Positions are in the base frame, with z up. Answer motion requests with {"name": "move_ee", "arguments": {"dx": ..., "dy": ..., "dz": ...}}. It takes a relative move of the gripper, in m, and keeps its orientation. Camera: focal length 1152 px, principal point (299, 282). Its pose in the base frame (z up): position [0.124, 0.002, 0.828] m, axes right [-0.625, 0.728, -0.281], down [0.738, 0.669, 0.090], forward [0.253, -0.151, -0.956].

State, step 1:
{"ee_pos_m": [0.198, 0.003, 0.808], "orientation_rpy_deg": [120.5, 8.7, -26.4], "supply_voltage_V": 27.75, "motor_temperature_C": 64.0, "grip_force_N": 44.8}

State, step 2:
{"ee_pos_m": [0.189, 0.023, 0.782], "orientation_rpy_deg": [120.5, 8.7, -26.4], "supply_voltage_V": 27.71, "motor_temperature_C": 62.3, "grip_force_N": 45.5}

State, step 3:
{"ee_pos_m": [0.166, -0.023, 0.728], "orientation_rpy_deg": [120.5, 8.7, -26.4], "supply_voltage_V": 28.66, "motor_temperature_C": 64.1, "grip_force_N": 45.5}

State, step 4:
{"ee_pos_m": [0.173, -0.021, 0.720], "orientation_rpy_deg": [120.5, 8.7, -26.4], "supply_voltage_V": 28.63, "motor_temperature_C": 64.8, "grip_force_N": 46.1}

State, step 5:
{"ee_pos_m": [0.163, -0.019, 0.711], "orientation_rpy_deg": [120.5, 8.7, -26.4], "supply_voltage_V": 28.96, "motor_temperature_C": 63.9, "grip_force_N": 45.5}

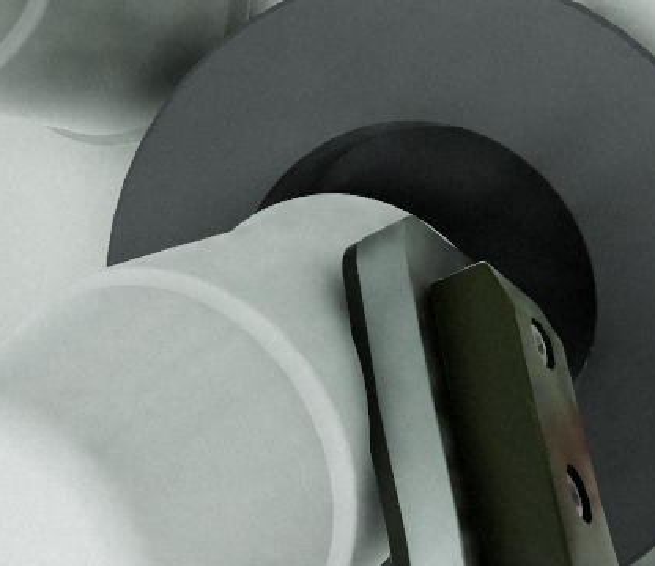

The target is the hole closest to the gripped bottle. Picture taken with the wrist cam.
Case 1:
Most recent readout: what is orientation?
[120.5, 8.7, -26.4]

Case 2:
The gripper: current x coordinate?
0.163

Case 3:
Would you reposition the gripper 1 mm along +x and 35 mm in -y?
{"name": "move_ee", "arguments": {"dx": 0.001, "dy": -0.035, "dz": 0.000}}

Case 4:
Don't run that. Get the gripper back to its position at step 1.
{"name": "move_ee", "arguments": {"dx": 0.035, "dy": 0.022, "dz": 0.097}}
